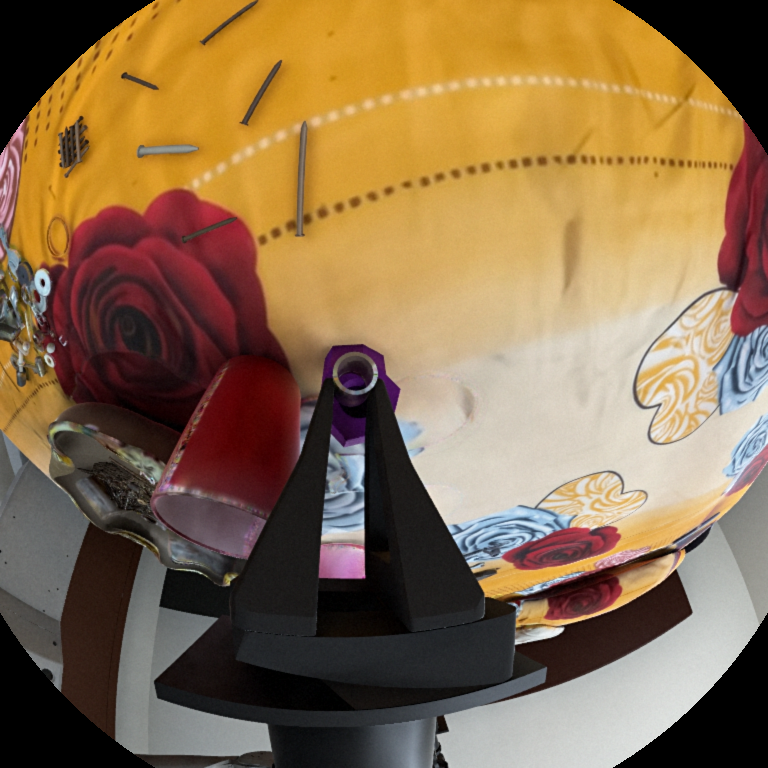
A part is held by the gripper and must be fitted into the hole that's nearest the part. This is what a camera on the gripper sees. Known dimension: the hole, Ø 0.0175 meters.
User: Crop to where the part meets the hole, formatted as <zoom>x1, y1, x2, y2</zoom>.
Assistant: <zoom>300, 330, 410, 440</zoom>
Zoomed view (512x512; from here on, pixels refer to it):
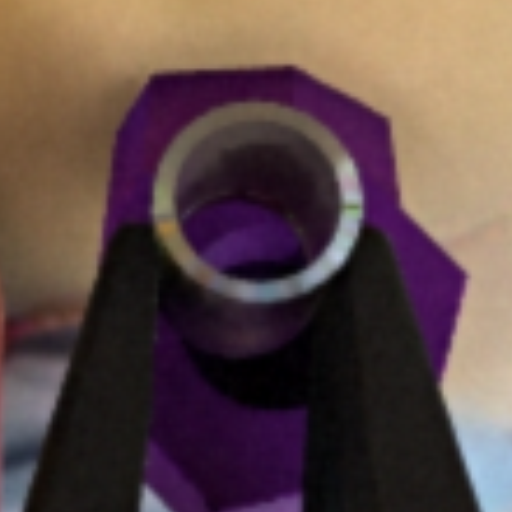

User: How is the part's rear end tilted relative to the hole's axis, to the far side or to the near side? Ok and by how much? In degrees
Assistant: 3° to the near side

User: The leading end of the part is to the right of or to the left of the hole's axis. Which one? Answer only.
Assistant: left

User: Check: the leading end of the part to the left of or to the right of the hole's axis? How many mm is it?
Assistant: 4 mm left

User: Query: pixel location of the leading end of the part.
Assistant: (236,270)

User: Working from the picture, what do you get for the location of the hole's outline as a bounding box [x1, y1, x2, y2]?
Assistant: [178, 224, 370, 410]

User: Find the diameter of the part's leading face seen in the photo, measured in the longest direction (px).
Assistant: 176

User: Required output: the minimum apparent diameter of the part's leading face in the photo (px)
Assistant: 169

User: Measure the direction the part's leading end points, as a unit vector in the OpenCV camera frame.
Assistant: [-0.18, 0.26, 0.95]

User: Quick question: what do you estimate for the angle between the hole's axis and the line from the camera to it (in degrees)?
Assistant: 17

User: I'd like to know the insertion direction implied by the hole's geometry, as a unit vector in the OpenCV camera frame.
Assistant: [-0.17, 0.32, 0.93]

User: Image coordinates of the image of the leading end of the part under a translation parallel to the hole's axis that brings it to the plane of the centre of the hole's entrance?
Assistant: (228,305)

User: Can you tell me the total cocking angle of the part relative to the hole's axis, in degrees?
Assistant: 3
